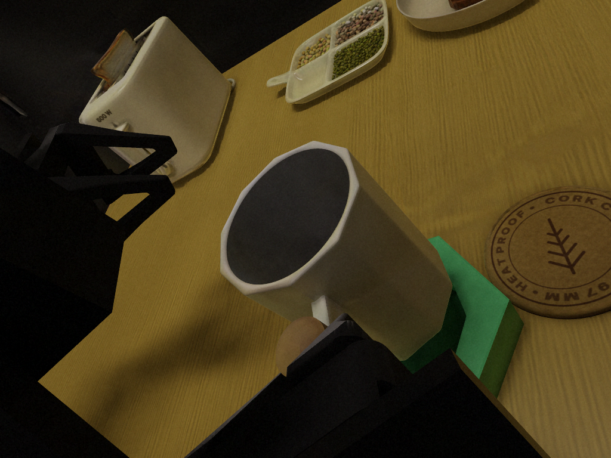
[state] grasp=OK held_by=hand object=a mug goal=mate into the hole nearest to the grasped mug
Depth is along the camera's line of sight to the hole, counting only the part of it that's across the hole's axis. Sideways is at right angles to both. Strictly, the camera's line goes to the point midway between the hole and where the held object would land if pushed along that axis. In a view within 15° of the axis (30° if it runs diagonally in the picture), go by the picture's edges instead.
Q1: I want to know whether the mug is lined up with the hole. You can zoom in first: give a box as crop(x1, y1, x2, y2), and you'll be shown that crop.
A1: crop(160, 108, 510, 458)
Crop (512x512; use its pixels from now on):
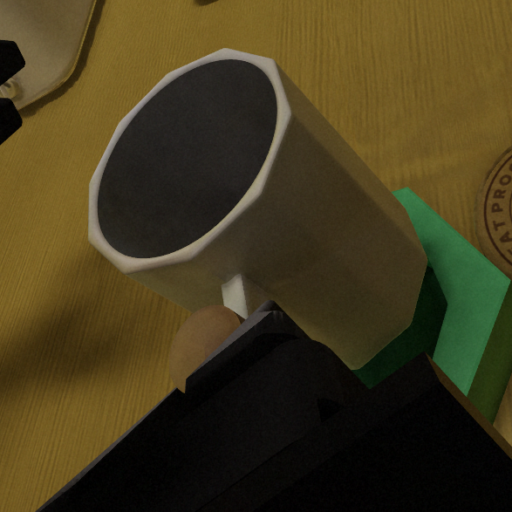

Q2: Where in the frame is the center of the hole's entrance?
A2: [347, 314]

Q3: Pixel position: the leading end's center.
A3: [333, 278]

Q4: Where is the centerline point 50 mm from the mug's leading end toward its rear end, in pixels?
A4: [269, 227]

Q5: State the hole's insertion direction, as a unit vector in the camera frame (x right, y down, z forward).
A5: [0.56, 0.55, 0.62]

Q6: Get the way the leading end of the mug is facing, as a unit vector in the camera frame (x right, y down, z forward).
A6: [0.60, 0.49, 0.64]

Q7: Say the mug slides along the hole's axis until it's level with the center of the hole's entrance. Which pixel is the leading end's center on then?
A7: [358, 304]

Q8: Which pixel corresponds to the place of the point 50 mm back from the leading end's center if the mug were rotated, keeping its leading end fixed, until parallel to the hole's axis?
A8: [273, 218]

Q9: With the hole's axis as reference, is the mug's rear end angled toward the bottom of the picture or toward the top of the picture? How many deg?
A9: down, 4.0°

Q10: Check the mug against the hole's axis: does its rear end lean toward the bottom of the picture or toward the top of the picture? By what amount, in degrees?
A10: down, 4.0°
